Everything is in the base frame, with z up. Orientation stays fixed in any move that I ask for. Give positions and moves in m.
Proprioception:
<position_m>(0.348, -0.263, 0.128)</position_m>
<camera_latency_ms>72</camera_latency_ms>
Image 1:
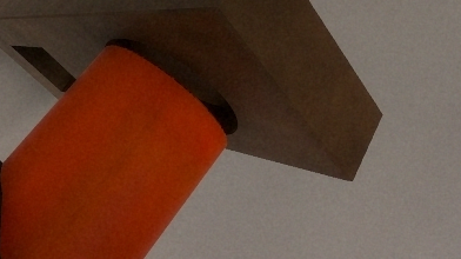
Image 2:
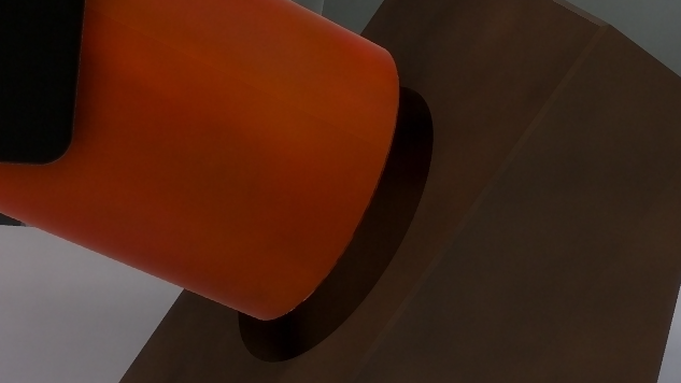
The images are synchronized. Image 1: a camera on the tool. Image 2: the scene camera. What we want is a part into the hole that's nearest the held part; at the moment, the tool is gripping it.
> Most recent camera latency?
72 ms
